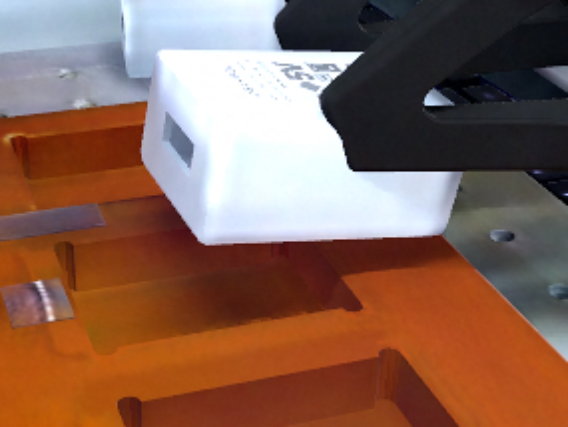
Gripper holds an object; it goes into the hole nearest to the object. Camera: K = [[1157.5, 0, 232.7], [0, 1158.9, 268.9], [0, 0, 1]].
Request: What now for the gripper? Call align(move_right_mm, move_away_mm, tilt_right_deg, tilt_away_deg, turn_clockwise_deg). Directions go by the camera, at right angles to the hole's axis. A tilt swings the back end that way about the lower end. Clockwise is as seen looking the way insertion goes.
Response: align(-14.8, -8.0, -10, -1, 4)
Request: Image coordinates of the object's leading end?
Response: (286, 199)
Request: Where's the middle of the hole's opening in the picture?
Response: (202, 275)
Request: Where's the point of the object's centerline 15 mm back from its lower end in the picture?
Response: (303, 123)
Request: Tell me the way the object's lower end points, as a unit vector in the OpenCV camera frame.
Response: [-0.18, 0.86, 0.49]
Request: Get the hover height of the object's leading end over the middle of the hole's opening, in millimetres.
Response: 11
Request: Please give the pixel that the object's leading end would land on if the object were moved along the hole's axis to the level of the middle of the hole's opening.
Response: (284, 254)
